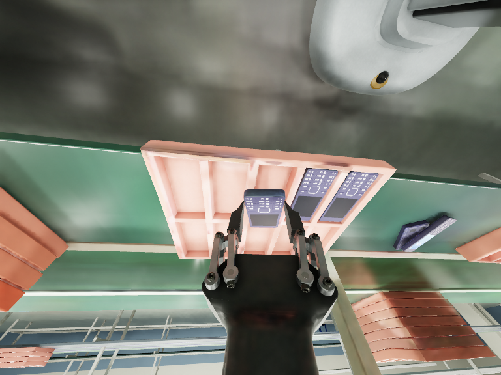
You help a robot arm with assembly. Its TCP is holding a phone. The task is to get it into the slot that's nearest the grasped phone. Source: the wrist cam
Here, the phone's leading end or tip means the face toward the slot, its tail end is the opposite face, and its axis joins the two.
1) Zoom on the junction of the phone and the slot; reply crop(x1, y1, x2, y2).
crop(200, 120, 340, 260)
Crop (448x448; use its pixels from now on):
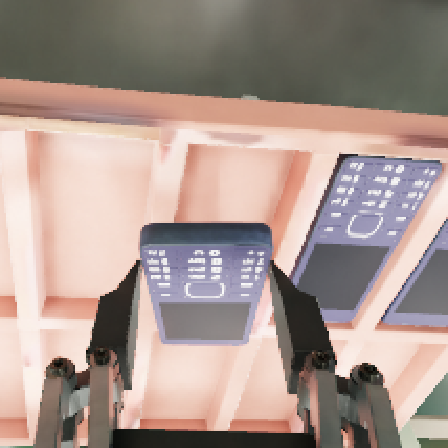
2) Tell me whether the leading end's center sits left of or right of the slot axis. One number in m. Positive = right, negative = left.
-0.013
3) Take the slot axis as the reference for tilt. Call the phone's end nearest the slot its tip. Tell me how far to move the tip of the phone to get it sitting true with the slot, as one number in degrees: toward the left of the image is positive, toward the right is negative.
8°
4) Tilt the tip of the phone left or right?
Left
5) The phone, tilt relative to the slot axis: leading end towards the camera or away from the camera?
towards
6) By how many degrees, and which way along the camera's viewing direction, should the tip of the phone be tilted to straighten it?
17° away from the camera
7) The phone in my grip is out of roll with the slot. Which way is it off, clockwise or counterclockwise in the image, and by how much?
Counterclockwise, by 11°.
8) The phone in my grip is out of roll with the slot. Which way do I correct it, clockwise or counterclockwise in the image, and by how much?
Clockwise, by 11°.
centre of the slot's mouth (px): [223, 250]
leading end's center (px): [204, 283]
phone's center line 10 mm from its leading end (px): [204, 301]
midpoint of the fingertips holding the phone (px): [205, 265]
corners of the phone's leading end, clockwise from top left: [143, 219], [267, 218], [243, 325], [164, 324]
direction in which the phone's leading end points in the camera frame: [0.03, -0.85, 0.53]
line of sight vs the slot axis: 45 degrees
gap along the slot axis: 0.025 m
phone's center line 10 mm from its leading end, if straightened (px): [206, 298]
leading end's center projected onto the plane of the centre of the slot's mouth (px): [199, 250]
